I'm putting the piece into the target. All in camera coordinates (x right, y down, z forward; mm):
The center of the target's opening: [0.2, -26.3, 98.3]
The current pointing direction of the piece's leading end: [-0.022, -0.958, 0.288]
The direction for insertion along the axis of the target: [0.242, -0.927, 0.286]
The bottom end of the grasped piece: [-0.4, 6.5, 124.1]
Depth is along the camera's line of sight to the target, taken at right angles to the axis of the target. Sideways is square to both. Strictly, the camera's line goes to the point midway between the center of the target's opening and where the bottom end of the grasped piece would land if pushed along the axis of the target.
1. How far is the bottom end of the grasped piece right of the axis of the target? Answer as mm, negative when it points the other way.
8.5
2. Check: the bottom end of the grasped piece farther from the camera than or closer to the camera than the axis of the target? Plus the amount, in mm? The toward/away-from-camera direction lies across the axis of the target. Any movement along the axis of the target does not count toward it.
farther, 33.7 mm
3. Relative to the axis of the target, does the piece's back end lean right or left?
right
